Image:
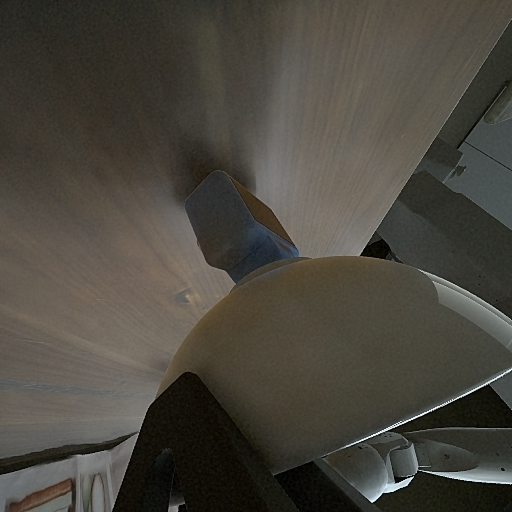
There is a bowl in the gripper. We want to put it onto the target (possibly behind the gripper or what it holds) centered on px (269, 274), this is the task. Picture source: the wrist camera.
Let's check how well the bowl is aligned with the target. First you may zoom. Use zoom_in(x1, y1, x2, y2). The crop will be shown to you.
zoom_in(130, 190, 410, 470)
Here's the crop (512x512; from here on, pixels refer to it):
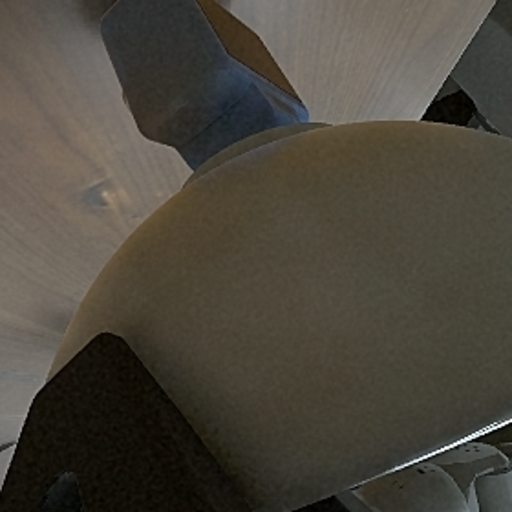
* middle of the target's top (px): (254, 154)
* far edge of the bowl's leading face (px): (282, 208)
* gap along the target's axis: 8 mm
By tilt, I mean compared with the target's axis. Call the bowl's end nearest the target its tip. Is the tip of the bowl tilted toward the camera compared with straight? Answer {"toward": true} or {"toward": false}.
{"toward": false}
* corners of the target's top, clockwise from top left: (199, 177), (274, 116), (305, 133), (237, 185)
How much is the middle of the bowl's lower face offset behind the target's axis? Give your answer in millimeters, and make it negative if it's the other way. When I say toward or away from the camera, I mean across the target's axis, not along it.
2
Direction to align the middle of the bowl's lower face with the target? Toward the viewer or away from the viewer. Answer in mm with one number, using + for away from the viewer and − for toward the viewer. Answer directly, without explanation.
-2
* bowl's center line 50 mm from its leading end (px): (339, 353)
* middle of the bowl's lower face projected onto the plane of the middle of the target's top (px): (253, 157)
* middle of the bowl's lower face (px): (266, 179)
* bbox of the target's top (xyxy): [199, 116, 305, 185]
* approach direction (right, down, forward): [-0.43, -0.76, 0.49]
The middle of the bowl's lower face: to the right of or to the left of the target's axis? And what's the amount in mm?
left, 1 mm
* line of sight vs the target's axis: 66 deg
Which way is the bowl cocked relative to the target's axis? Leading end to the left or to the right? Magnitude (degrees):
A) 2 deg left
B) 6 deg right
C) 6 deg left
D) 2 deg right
B
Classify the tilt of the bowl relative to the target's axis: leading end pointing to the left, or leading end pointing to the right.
right
